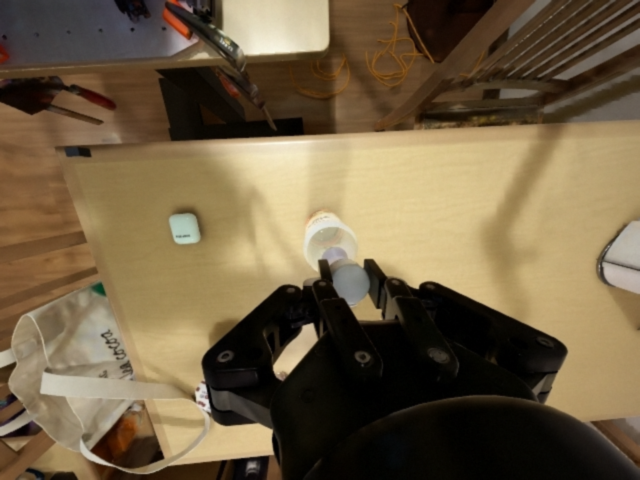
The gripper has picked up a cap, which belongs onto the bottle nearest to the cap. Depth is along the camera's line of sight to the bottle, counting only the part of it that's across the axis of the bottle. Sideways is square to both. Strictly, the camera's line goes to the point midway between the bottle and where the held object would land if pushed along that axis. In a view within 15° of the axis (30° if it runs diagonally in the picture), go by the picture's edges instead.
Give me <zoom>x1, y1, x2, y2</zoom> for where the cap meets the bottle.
<zoom>280, 200, 380, 300</zoom>
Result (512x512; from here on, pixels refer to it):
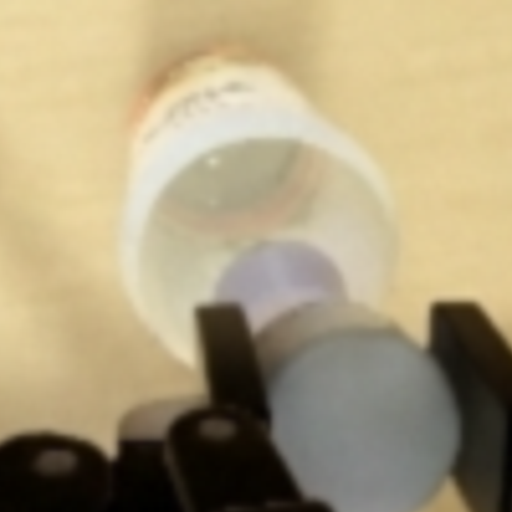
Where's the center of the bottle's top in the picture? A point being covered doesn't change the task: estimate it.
(297, 349)
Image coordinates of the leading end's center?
(327, 394)
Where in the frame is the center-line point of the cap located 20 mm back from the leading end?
(351, 421)
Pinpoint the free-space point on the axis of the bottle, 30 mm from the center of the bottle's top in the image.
(323, 424)
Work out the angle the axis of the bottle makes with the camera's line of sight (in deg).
24°
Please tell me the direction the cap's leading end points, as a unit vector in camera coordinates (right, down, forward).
[-0.06, -0.01, 1.00]
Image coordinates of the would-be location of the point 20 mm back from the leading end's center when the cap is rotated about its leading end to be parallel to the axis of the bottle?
(350, 454)
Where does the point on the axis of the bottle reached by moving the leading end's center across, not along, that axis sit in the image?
(316, 403)
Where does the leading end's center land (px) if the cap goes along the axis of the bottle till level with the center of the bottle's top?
(306, 342)
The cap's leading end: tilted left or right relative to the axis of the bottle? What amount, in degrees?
Left, 5°
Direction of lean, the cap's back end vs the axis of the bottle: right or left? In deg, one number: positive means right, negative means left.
+5
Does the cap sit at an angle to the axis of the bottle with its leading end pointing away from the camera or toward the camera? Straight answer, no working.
Away
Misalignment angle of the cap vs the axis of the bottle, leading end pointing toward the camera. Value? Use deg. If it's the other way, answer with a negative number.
-13
